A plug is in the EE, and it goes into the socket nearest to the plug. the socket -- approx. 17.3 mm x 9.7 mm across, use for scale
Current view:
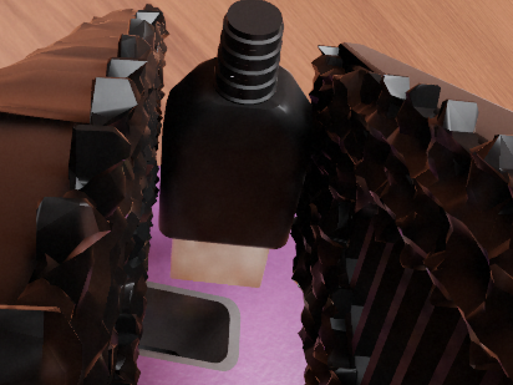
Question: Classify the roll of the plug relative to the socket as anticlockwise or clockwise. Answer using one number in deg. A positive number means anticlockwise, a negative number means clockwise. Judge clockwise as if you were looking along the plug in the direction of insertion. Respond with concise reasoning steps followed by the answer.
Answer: Across its leading end, its midline runs from (171, 263) to (261, 273)
Matched to the socket, that would run from (171, 264) to (261, 272)
So it's rolled about 1° clockwise
=> -1

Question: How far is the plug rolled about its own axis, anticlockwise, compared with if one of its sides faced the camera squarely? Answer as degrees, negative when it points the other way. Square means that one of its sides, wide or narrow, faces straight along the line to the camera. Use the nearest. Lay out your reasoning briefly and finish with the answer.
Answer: Across its leading end, its midline runs from (171, 263) to (261, 273)
Square to the camera, that would run from (171, 260) to (260, 276)
So it's rolled about 4° anticlockwise
=> 4

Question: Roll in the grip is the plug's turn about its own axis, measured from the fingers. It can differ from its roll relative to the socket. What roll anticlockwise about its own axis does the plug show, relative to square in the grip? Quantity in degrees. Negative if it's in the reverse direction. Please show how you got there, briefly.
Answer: Across its leading end, its midline runs from (171, 263) to (261, 273)
Square in the fingers, that would run from (171, 265) to (261, 271)
So it's rolled about 2° clockwise
=> -2

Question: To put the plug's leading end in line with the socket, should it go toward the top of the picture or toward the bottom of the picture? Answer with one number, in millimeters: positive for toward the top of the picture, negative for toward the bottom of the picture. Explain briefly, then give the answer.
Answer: Leading end at (216, 268), socket at (175, 323)
Gap along the axis ≈ 18.2 mm
Pushed straight in, it lands at (178, 314)
Its miss has a component of 9.4 px toward the top of the picture
Scale that way ≈ 6.42 px/mm
Offset = 9.4 / 6.42 = 1.5 mm
=> -1.5

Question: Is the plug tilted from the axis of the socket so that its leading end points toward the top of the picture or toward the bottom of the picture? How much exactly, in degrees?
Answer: 8° down

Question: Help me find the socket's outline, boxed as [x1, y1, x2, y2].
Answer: [115, 282, 230, 365]

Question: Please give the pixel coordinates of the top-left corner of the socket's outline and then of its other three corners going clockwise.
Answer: (124, 282), (230, 304), (227, 365), (115, 343)

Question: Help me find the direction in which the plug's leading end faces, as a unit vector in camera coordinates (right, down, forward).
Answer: [-0.03, 0.67, 0.75]

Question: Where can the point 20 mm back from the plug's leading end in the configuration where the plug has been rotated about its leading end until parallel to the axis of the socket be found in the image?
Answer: (272, 200)
